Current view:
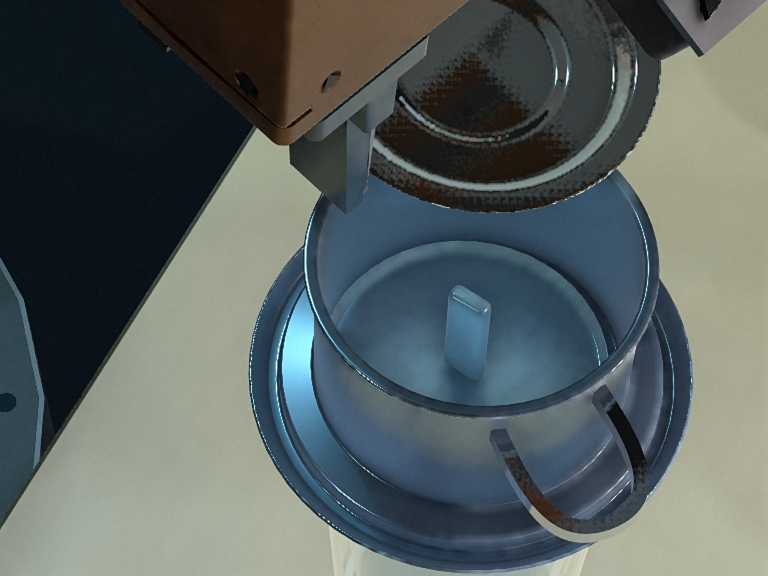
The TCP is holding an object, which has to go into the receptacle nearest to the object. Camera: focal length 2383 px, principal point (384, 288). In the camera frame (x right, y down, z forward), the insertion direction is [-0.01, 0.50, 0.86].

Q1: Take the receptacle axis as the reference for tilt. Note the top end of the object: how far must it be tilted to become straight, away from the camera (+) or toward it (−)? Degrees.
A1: 5°

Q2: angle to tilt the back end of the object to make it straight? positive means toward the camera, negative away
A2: -5°

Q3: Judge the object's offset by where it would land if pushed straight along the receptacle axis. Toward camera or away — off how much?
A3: 41 mm away from the camera.

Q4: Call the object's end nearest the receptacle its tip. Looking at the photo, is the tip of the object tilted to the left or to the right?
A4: To the left.

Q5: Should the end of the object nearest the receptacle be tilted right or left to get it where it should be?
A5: right

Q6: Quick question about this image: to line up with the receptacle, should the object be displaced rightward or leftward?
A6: It should be displaced rightward.

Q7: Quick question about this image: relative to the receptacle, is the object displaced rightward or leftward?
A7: It's displaced leftward.

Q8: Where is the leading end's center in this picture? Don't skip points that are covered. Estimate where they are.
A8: (474, 66)

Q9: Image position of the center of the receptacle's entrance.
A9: (481, 258)

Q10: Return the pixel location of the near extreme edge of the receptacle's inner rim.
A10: (469, 404)

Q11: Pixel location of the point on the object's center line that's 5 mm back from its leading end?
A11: (478, 53)

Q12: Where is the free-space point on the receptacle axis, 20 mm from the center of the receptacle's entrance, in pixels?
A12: (486, 204)

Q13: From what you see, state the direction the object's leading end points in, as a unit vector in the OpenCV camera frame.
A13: [-0.12, 0.42, 0.90]

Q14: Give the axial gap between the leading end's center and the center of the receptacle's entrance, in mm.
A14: 7 mm

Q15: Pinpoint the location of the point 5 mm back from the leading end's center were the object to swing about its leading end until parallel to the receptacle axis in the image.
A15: (475, 51)

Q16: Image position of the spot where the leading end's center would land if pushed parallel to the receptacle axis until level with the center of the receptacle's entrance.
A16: (473, 86)
